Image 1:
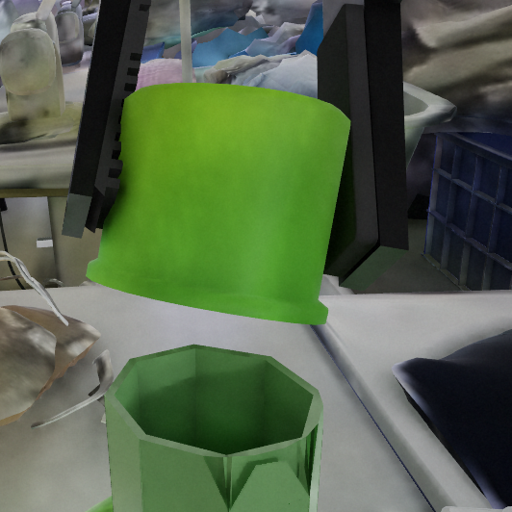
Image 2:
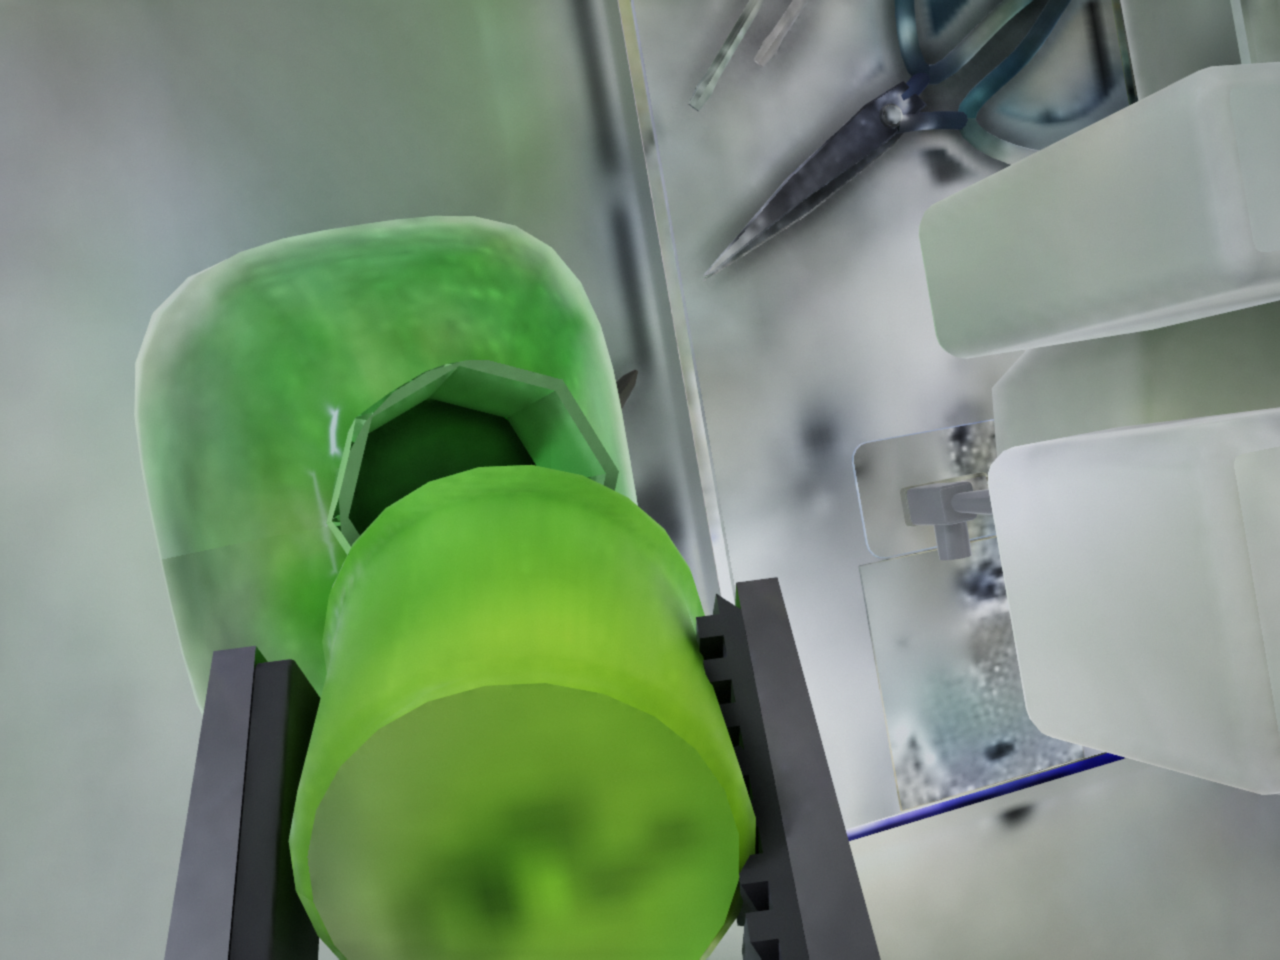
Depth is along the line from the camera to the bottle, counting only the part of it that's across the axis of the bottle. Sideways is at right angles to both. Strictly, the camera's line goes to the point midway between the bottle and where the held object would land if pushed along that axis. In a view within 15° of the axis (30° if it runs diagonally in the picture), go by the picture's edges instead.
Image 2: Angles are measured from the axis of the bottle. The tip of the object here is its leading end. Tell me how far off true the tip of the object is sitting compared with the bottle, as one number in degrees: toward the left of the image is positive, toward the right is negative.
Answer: -13°
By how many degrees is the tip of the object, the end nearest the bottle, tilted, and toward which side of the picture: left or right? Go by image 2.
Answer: 13° to the right
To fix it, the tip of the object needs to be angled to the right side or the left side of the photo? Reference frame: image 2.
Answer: It needs to be angled to the left side.
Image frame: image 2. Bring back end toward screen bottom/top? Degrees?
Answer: Toward screen top, 21°
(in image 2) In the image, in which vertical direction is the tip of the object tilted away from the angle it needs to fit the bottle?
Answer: Up
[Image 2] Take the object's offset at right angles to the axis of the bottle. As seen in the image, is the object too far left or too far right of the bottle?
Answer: Too far right
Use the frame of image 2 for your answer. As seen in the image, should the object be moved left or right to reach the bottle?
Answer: Left
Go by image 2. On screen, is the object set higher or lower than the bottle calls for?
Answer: lower
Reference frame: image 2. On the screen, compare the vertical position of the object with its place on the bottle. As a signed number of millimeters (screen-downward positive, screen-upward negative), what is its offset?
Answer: +14.6 mm
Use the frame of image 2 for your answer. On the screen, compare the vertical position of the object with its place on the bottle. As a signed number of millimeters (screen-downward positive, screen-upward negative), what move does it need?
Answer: -14.6 mm
